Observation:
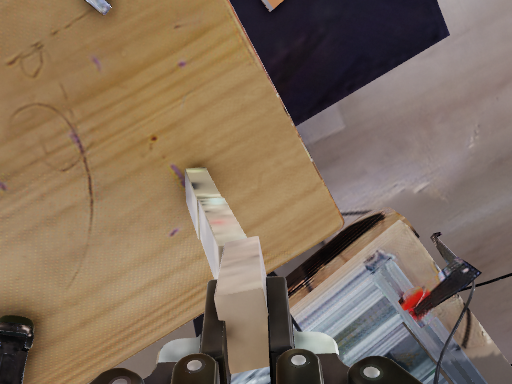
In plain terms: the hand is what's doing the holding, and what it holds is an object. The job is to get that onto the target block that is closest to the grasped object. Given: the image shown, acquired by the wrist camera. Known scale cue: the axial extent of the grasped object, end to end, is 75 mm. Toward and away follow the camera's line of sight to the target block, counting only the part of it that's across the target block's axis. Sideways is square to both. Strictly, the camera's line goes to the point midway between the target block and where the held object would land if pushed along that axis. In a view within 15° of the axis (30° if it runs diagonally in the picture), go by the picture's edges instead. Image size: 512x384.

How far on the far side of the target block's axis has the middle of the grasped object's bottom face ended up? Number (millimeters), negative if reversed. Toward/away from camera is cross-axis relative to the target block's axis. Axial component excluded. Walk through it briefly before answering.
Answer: Leading end at [247, 266], target block at [235, 269]
Gap along the axis ≈ 10.3 mm
Pushed straight on, it lands at [242, 257]
Its miss has a component of 8.5 px to the near side
Scale that way ≈ 1.99 px/mm
Offset = 8.5 / 1.99 = 4.3 mm
Final answer: -4.3
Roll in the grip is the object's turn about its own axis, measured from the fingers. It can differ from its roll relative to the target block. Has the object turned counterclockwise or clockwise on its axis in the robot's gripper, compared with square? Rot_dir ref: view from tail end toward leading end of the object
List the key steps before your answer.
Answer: Across its leading end, its midline runs from [230, 269] to [263, 262]
Square in the fingers, that would run from [229, 267] to [264, 265]
So it's rolled about 8° counterclockwise
Final answer: Counterclockwise
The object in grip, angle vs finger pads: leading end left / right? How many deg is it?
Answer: Left, 1 degree
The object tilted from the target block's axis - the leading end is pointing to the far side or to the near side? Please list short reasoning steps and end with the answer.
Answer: If it were straight, the object would be seen about 27° from end-on
It's seen about 14° from end-on
Its tail end leans 27 - 14 = 13° to the near side, so its leading end points to the far side
Final answer: Far side
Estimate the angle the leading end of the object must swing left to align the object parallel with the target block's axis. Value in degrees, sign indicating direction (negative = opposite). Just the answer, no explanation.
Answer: 6
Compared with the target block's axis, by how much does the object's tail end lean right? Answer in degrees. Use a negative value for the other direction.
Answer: -6
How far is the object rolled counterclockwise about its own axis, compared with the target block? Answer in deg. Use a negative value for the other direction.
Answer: 9
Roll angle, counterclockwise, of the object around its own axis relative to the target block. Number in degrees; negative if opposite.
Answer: 9
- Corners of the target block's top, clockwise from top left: [217, 245], [250, 242], [252, 292], [219, 296]
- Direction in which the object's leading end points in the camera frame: [-0.02, -0.12, 0.99]
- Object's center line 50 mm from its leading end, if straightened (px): [274, 324]
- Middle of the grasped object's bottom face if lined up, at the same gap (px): [239, 279]
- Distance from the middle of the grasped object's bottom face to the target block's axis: 6.9 mm
